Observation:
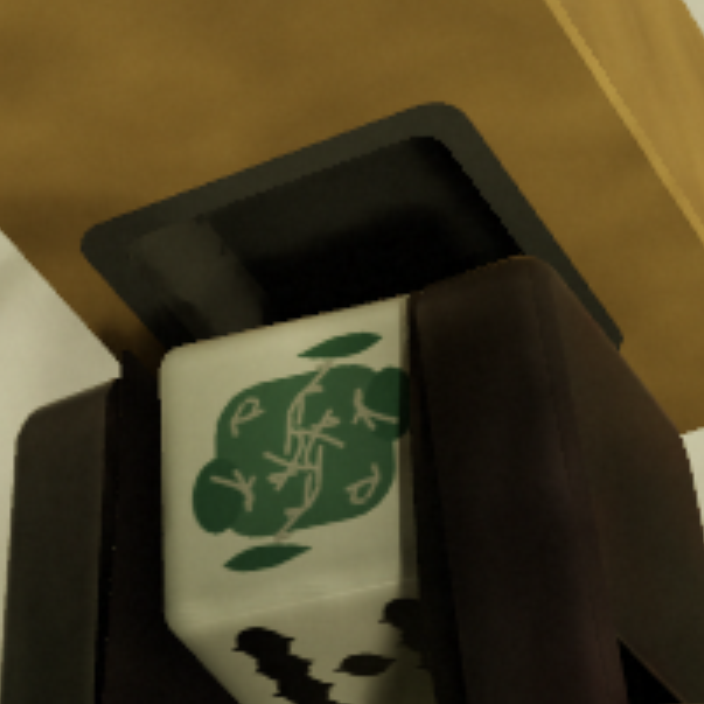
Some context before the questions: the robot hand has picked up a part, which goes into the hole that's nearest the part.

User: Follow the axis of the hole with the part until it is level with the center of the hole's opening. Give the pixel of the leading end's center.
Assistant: [346, 269]
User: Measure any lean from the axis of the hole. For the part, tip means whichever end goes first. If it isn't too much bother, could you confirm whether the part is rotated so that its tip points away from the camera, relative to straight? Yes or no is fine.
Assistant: No
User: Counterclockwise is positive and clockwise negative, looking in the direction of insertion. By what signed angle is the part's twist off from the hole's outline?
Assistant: -9°
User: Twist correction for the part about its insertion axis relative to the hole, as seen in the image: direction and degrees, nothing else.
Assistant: counterclockwise 9°
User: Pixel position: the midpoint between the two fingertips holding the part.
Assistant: [358, 415]
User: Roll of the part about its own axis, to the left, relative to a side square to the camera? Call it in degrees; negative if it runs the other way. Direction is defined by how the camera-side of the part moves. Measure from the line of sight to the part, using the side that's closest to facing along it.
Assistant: 16
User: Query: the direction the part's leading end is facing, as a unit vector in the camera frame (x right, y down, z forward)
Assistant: [-0.04, -0.79, 0.61]
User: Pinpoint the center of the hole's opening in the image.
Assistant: [355, 294]
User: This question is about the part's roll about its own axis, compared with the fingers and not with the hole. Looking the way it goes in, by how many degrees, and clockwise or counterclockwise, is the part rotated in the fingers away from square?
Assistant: It's rotated 9° clockwise away from square.
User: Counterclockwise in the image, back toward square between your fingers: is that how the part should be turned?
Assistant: Yes
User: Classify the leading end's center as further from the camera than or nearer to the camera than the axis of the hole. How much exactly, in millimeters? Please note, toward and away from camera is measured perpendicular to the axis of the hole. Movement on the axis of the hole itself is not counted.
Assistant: Nearer, 2 mm
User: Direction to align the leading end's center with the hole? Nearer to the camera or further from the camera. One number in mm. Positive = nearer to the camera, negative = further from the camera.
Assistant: -2
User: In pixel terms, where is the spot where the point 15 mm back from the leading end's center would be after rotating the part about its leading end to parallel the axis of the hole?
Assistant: [350, 619]
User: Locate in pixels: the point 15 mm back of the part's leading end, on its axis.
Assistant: [366, 643]
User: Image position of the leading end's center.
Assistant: [347, 381]
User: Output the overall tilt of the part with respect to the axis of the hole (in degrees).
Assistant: 10°
